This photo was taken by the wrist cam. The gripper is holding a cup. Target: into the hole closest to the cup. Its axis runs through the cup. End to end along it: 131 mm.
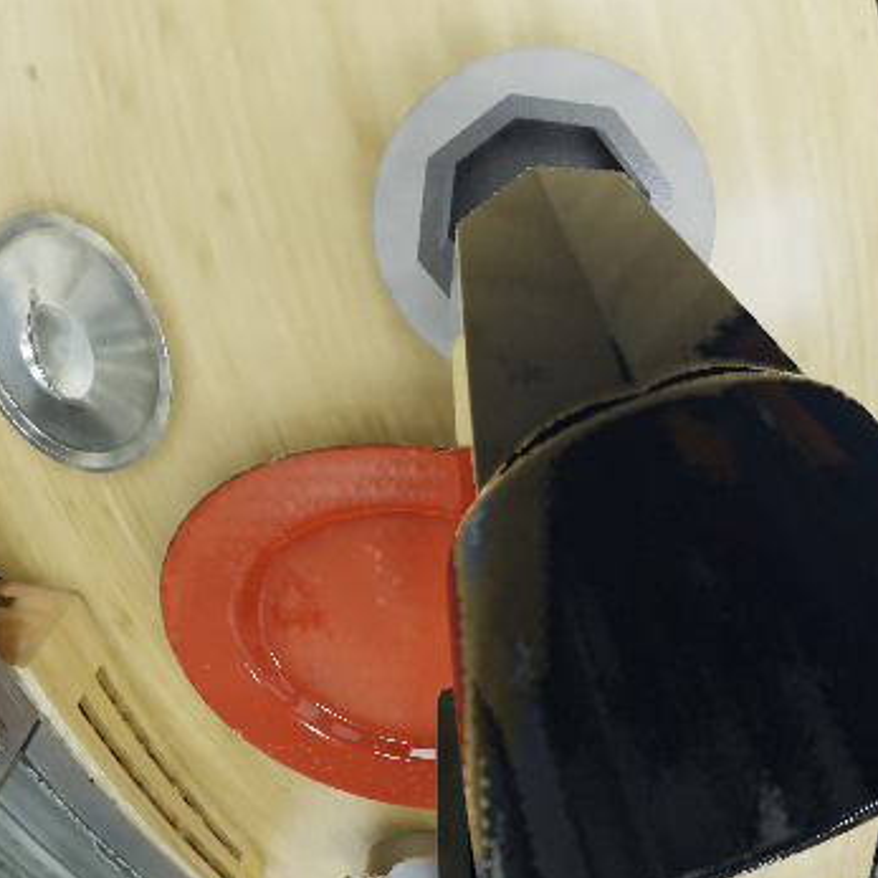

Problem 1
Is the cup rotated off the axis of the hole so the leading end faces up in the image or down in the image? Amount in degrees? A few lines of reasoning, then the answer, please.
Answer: Leading end at (558, 263)
50 mm back along its center line: (618, 410)
If it were straight, that would be at (579, 334)
The difference has a component of 85.2 px down in the image
At about 5.2 px/mm, that's 85.2 / 5.2 = 16.4 mm
Its back end leans asin(16.4 / 50) = 19° that way, so its leading end points up in the image
Answer: 19 degrees up

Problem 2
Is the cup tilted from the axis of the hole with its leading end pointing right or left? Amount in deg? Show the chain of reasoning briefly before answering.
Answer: Leading end at (558, 263)
50 mm back along its center line: (618, 410)
If it were straight, that would be at (579, 334)
The difference has a component of 42.1 px right
At about 5.67 px/mm, that's 42.1 / 5.67 = 7.4 mm
Its back end leans asin(7.4 / 50) = 9° that way, so its leading end points left
Answer: 9 degrees left

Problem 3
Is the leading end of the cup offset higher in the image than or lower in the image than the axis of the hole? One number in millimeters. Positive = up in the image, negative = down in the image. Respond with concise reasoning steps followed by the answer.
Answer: Leading end at (558, 263), hole at (545, 224)
Gap along the axis ≈ 37.6 mm
Pushed straight in, it lands at (549, 233)
Its miss has a component of 8.5 px down in the image
Scale that way ≈ 3.34 px/mm
Offset = 8.5 / 3.34 = 2.5 mm
Answer: -2.5

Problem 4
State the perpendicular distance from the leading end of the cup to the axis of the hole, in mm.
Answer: 2.8
